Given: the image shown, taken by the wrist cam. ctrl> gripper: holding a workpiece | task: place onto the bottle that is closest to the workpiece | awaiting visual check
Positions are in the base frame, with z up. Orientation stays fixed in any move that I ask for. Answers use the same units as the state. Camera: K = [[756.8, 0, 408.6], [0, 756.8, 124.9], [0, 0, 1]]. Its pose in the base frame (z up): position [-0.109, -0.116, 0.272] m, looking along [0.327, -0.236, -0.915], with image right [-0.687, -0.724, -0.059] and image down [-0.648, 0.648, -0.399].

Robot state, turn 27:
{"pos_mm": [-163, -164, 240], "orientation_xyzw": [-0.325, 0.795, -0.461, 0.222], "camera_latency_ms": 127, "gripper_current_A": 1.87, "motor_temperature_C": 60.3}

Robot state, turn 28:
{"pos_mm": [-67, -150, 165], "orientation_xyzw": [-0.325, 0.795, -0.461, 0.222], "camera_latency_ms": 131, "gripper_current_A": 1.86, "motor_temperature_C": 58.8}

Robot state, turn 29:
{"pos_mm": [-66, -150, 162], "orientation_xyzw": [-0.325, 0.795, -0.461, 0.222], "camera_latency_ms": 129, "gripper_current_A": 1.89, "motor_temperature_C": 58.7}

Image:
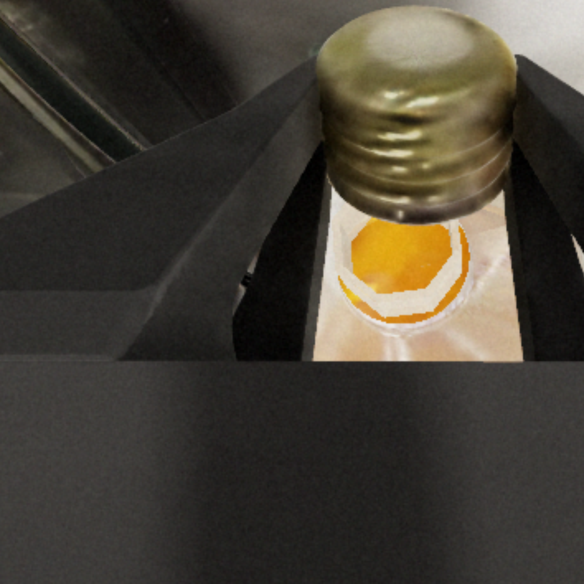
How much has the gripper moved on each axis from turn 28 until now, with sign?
[1, 0, -3]
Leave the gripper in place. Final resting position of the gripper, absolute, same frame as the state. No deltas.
[-66, -150, 162]
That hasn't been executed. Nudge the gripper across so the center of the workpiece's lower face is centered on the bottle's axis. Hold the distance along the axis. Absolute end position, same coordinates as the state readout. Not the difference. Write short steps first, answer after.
Now at [-66, -150, 162]
Move by [-2, 8, 0]
x: -66 - 2 = -68
y: -150 + 8 = -142
z: 162 + 0 = 162
Final answer: [-68, -142, 162]
